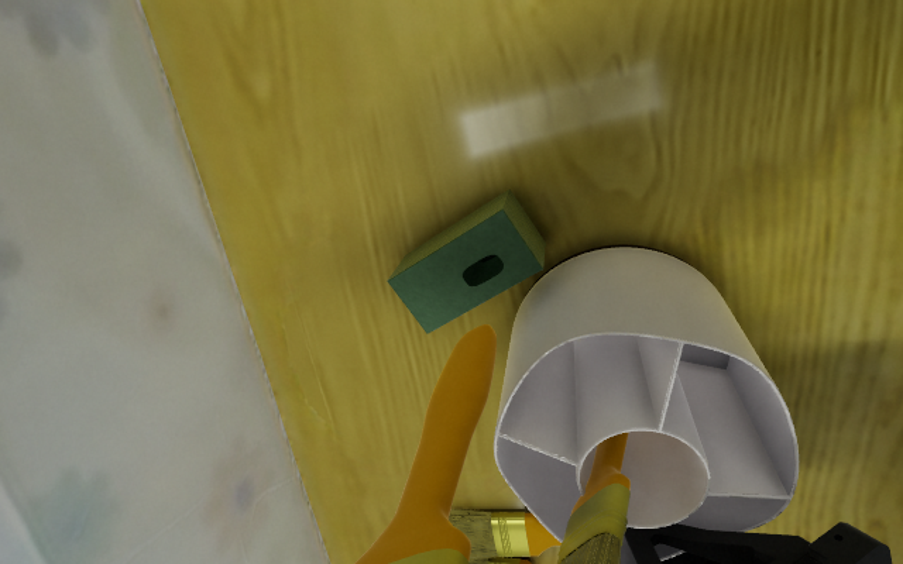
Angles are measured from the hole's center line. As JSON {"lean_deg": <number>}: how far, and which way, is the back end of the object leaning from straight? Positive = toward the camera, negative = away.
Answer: {"lean_deg": -2}
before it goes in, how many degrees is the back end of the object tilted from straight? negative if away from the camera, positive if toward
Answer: -2°
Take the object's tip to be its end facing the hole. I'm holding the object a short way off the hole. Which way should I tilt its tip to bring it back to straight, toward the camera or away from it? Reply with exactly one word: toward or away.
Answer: away
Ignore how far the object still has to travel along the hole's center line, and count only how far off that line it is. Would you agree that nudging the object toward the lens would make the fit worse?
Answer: No
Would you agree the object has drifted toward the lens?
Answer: No
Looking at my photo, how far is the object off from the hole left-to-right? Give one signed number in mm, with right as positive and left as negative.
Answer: +6.7 mm
